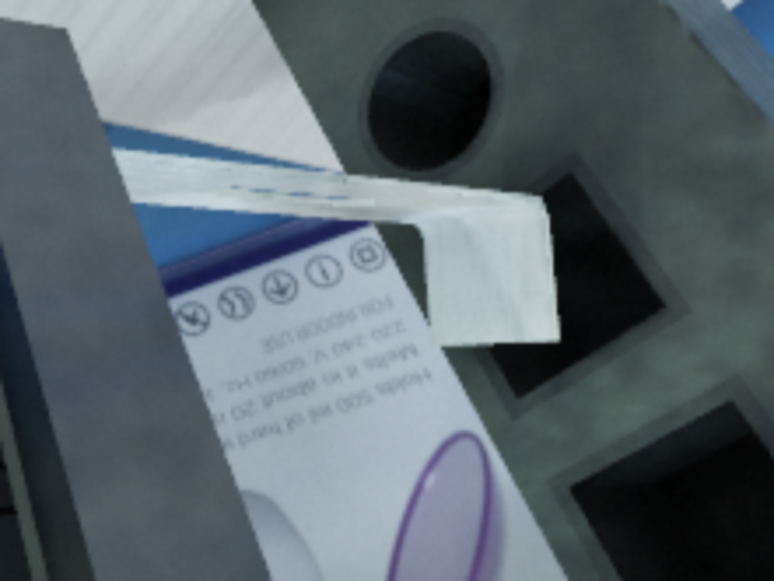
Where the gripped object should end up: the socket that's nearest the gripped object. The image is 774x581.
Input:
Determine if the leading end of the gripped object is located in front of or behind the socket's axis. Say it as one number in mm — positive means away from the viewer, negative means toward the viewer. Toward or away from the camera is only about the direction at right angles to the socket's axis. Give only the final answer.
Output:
0.8
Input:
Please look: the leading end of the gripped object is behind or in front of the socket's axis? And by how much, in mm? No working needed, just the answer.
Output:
behind, 0.8 mm
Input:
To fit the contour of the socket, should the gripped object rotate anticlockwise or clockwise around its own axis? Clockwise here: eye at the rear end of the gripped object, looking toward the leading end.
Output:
anticlockwise
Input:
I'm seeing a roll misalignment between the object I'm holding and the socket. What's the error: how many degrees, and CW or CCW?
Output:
30° CW
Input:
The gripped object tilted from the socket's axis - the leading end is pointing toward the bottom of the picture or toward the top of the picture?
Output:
up
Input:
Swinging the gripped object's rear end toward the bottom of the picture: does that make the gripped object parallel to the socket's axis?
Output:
no
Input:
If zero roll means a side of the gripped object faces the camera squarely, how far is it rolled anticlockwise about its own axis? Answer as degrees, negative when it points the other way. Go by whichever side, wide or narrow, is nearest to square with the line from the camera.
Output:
8
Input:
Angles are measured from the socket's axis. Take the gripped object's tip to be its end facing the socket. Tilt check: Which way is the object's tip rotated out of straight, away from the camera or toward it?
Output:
The tip is rotated 6° toward the camera.
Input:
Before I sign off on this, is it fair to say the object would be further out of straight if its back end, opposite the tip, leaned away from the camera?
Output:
Yes
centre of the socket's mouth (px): (544, 286)
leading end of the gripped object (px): (488, 275)
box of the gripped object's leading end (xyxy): [426, 197, 559, 345]
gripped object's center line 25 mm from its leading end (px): (349, 269)
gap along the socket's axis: 12.8 mm
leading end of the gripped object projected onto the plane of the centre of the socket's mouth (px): (539, 284)
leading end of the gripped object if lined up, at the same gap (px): (493, 276)
